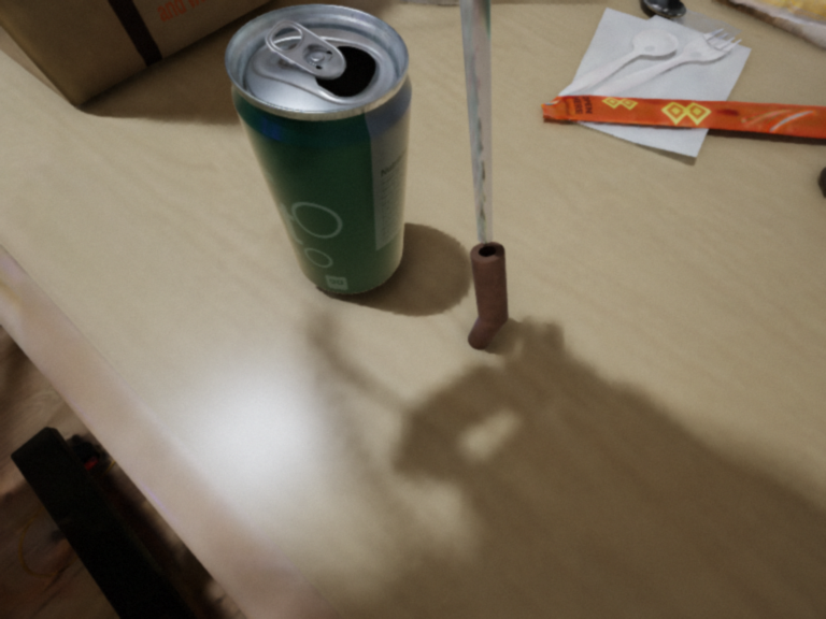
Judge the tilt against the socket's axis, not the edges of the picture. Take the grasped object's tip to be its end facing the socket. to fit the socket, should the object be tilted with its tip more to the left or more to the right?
right
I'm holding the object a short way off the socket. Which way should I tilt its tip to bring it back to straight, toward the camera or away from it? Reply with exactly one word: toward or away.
toward
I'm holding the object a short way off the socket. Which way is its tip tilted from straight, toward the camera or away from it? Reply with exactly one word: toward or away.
away
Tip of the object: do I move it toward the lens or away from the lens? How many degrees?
Toward the lens, 19.5°
